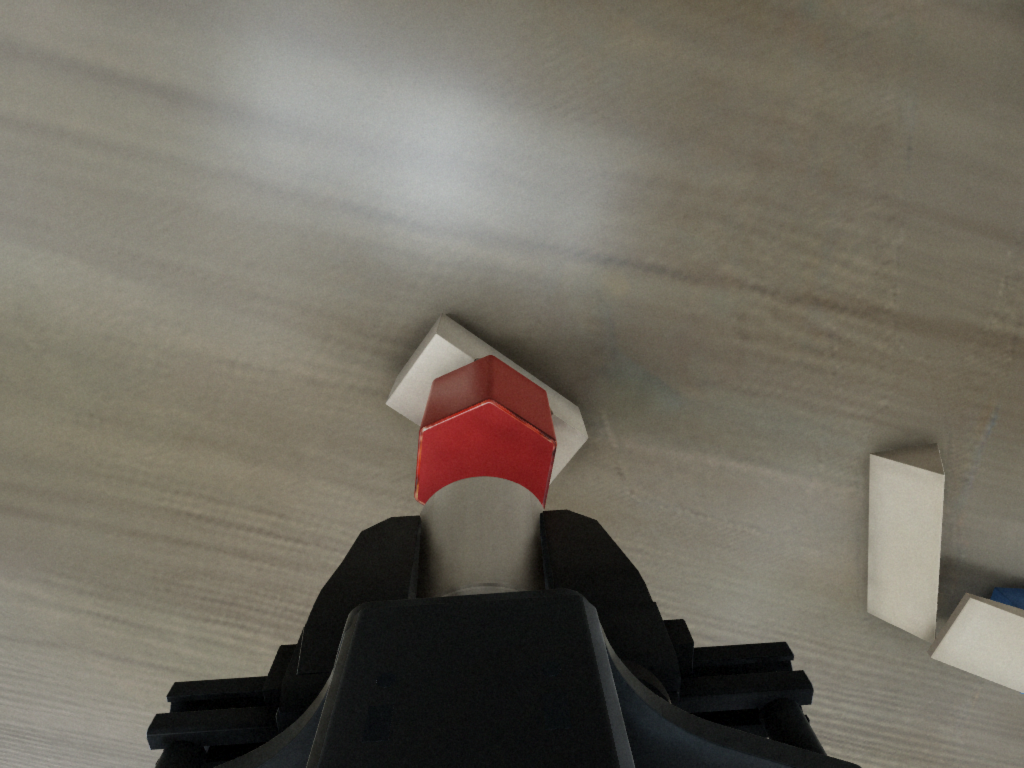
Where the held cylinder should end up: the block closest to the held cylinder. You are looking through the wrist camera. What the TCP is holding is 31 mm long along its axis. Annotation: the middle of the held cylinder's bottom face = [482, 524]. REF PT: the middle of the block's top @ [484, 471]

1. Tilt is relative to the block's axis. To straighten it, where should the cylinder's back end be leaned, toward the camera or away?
It should be leaned toward the camera.

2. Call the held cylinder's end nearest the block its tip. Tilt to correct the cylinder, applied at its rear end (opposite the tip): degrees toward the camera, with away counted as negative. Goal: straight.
11.8°

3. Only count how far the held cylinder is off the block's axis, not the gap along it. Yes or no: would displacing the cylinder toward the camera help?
No
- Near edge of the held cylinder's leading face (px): [485, 474]
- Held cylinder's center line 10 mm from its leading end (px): [483, 557]
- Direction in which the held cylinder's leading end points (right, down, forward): [-0.05, -0.52, 0.85]
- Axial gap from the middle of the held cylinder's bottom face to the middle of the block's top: 31.9 mm
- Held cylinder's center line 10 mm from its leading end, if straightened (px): [482, 549]
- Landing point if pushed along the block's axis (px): [484, 462]
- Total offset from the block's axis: 2.9 mm
